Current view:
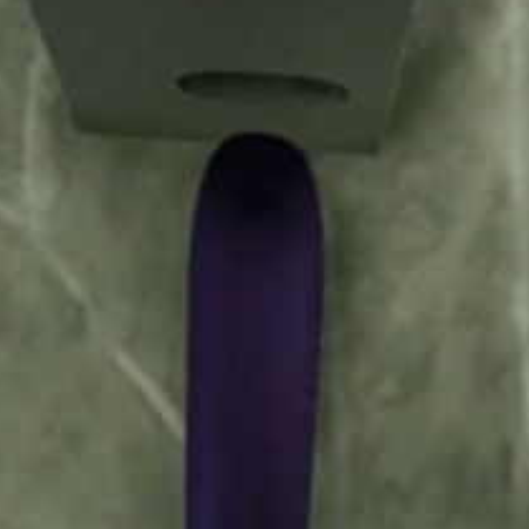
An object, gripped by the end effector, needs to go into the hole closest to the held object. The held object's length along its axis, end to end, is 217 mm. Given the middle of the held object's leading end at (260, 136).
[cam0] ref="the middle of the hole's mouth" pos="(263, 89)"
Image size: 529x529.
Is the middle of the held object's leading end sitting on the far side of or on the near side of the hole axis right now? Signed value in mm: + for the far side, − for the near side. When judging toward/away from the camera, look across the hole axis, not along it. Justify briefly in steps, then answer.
Leading end at (260, 136), hole at (263, 89)
Gap along the axis ≈ 7.5 mm
Pushed straight in, it lands at (263, 73)
Its miss has a component of 15.6 px to the near side
Scale that way ≈ 3.47 px/mm
Offset = 15.6 / 3.47 = 4.5 mm
Final answer: -4.5
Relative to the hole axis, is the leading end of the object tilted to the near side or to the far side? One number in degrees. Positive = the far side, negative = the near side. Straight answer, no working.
8
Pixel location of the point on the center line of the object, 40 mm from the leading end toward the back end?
(246, 448)
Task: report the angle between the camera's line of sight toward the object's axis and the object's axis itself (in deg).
61°
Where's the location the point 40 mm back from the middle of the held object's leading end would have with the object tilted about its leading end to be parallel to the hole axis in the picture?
(243, 457)
